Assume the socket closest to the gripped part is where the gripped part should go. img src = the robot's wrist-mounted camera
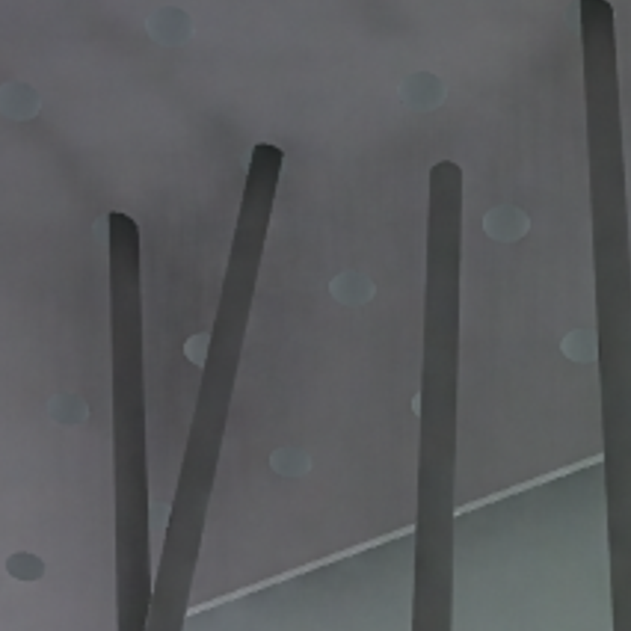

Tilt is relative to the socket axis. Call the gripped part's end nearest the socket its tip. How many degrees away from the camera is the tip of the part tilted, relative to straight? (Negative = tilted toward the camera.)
-3°

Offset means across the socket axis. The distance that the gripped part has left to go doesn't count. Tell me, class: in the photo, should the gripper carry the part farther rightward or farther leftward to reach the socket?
It should carry it farther leftward.

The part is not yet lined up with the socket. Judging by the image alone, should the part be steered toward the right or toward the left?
Toward the left

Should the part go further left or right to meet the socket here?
left
